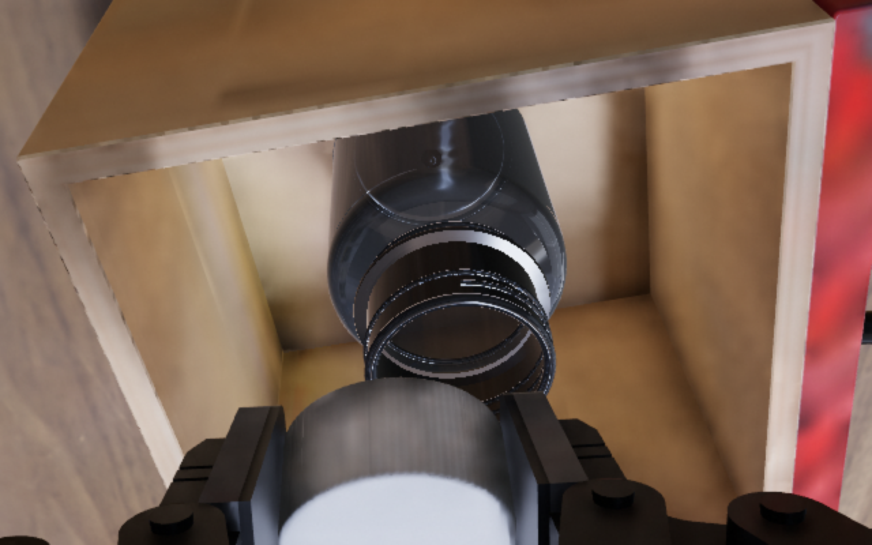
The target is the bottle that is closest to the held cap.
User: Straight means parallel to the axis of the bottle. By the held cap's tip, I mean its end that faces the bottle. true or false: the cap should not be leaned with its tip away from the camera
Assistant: false
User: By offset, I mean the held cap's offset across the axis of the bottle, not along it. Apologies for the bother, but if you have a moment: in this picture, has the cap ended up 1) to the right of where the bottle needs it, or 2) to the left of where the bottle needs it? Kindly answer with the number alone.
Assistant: 2
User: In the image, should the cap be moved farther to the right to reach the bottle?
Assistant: Yes
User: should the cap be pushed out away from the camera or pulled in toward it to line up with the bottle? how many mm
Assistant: pulled in toward the camera, 8 mm
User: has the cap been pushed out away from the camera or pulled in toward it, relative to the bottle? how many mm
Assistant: pushed out away from the camera, 8 mm
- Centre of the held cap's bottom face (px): [394, 452]
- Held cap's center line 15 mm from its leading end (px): [397, 530]
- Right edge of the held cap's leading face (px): [504, 442]
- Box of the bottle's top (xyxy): [363, 297, 556, 446]
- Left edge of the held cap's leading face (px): [283, 461]
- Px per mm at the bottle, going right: 5.9
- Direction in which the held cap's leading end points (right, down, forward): [-0.07, -0.66, 0.75]
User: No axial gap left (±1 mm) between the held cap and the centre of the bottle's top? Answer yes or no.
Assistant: No
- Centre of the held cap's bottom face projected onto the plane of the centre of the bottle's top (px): [392, 415]
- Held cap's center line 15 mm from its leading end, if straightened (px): [397, 523]
